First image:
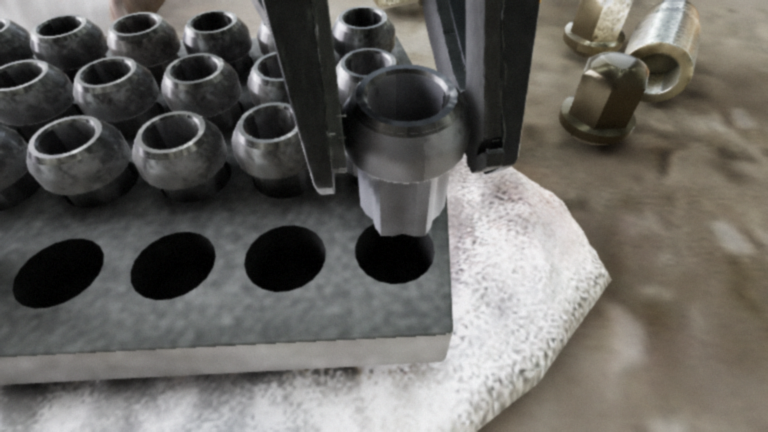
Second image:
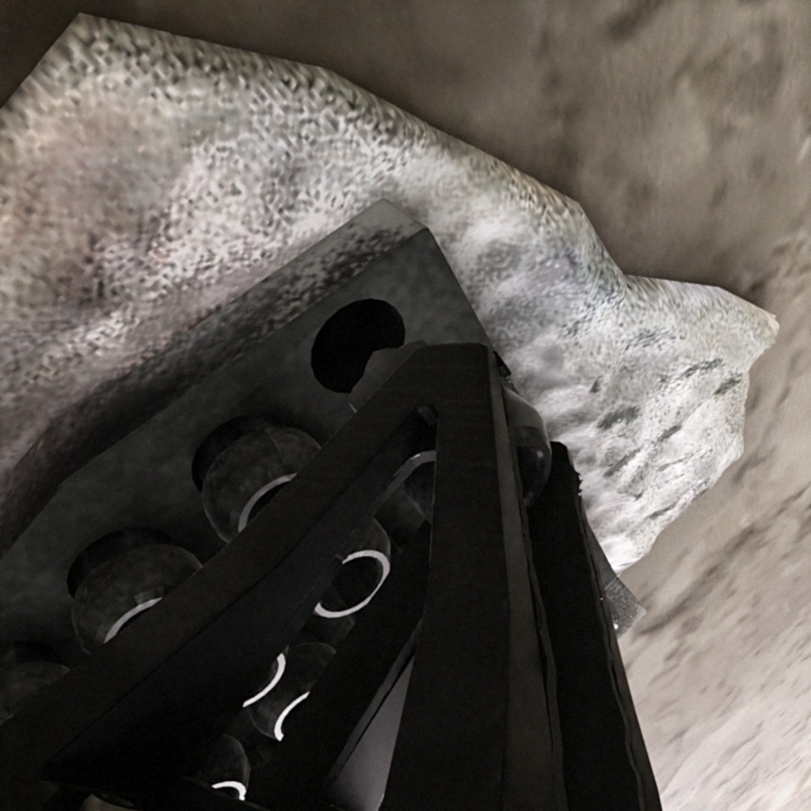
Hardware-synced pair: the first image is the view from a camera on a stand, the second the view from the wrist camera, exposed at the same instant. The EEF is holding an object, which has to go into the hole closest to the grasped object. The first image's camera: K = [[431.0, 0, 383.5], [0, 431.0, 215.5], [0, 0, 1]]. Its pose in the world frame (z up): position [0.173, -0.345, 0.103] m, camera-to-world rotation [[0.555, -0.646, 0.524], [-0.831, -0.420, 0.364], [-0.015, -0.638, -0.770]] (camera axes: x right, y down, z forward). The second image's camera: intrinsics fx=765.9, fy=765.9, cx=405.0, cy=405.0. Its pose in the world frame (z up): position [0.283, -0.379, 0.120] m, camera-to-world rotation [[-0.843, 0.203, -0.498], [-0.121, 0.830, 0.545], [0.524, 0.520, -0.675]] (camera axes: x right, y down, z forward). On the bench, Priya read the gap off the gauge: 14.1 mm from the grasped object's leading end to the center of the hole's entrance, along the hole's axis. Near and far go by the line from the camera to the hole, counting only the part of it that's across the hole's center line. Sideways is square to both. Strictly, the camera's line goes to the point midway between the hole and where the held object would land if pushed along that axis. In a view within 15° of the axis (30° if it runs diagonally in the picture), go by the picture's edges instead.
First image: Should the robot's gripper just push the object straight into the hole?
No. Move the object 1.5 mm left and 0.9 mm toward the camera. Then guide it straight in.
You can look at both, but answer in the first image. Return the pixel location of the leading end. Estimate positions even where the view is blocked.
(402, 207)
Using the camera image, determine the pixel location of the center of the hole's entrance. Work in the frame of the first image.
(394, 249)
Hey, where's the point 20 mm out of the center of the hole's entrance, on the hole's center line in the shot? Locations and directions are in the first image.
(395, 191)
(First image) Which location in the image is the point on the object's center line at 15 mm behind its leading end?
(404, 155)
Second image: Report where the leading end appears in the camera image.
(393, 385)
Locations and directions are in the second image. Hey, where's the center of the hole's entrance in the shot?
(359, 347)
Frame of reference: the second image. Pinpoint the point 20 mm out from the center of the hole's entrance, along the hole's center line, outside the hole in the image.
(421, 407)
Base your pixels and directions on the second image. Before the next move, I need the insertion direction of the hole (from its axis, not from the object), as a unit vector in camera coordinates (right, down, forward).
[-0.52, -0.52, 0.68]
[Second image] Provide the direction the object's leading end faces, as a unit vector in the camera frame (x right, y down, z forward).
[-0.54, -0.50, 0.67]
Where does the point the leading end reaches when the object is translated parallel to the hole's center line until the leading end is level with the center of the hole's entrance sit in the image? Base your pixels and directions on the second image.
(351, 344)
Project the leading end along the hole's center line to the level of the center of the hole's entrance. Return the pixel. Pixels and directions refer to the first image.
(401, 246)
